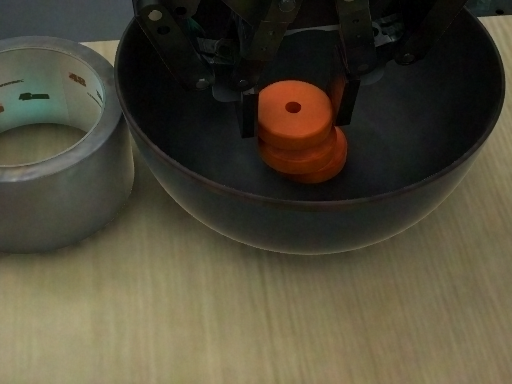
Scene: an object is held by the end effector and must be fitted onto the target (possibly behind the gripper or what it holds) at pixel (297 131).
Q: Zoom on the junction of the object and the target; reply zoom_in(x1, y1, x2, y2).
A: zoom_in(210, 40, 390, 220)
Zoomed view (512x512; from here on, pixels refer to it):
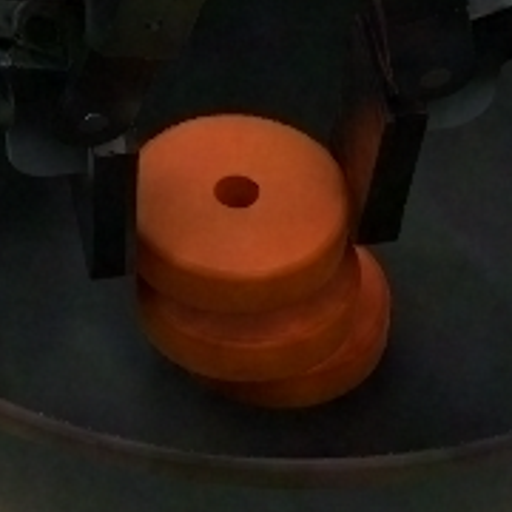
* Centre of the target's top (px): [249, 260]
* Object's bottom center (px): [233, 234]
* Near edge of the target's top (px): [245, 339]
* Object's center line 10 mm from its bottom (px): [236, 192]
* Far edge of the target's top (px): [253, 184]
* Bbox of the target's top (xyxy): [137, 185, 360, 339]
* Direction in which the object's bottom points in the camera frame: [-0.03, 0.63, 0.78]
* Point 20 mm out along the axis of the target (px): [254, 169]
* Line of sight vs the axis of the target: 46°
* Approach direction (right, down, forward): [-0.01, 0.68, 0.73]
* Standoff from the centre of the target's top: 3.6 mm
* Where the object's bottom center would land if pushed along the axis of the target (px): [232, 250]
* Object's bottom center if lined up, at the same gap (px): [250, 244]
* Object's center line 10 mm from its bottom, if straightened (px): [235, 189]
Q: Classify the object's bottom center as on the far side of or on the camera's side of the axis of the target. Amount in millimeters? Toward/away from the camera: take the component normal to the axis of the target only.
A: Far side, 2.1 mm
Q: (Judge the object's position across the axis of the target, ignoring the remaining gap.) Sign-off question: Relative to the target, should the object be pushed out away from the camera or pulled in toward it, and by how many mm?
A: In toward the camera, 2.1 mm
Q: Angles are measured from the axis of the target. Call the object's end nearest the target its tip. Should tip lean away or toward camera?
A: toward
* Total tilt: 4°
